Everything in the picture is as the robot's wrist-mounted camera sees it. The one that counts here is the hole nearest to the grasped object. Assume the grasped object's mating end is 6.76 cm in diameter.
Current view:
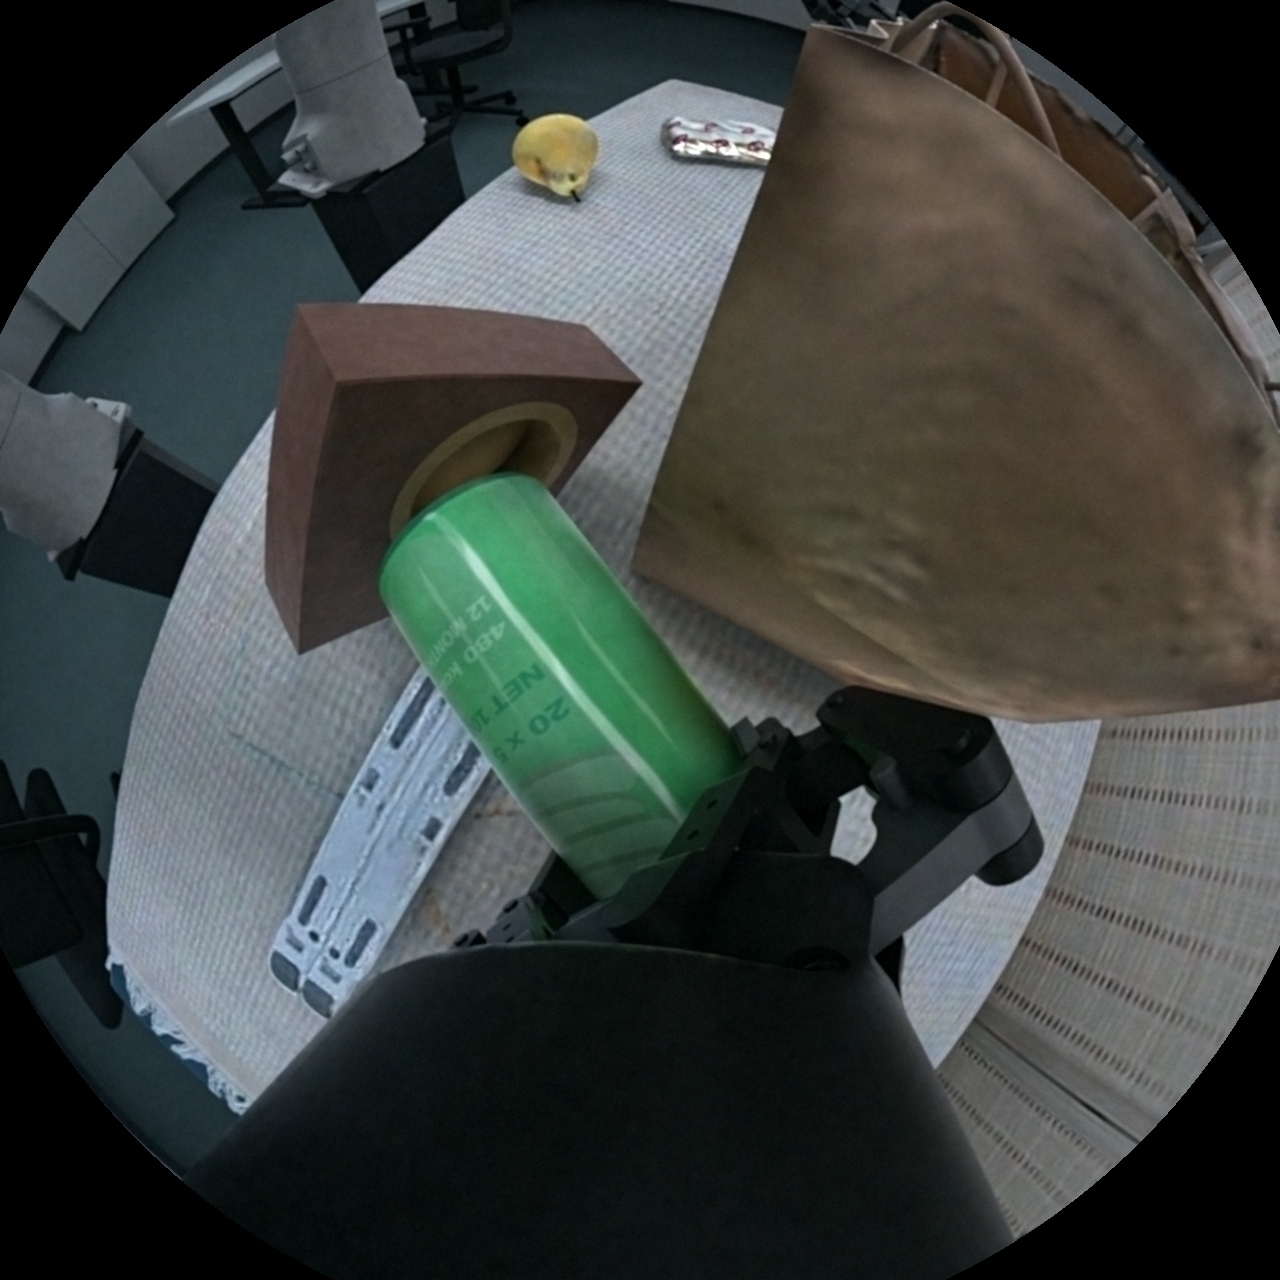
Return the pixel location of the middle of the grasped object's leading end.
[461, 539]

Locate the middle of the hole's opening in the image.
[487, 486]

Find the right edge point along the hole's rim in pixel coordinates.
[560, 437]

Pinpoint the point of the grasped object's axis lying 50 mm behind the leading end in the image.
[542, 655]

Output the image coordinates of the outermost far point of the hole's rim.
[505, 517]

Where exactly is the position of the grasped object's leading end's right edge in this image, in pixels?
[538, 484]

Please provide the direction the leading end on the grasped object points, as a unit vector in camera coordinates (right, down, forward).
[-0.60, -0.80, 0.06]

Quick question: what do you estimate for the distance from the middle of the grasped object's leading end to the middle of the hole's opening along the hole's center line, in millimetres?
18.9 mm

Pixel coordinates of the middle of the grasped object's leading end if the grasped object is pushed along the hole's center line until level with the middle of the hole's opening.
[435, 500]

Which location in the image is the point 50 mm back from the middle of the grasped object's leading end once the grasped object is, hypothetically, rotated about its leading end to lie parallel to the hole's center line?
[542, 655]

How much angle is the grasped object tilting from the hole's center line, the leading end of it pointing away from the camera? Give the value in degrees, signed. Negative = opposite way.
-0.1

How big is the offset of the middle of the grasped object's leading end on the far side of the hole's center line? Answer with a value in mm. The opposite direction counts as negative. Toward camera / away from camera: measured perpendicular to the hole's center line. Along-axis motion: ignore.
-14.2

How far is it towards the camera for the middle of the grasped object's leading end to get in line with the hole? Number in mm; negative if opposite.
-14.2

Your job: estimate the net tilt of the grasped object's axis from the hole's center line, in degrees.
0.1°
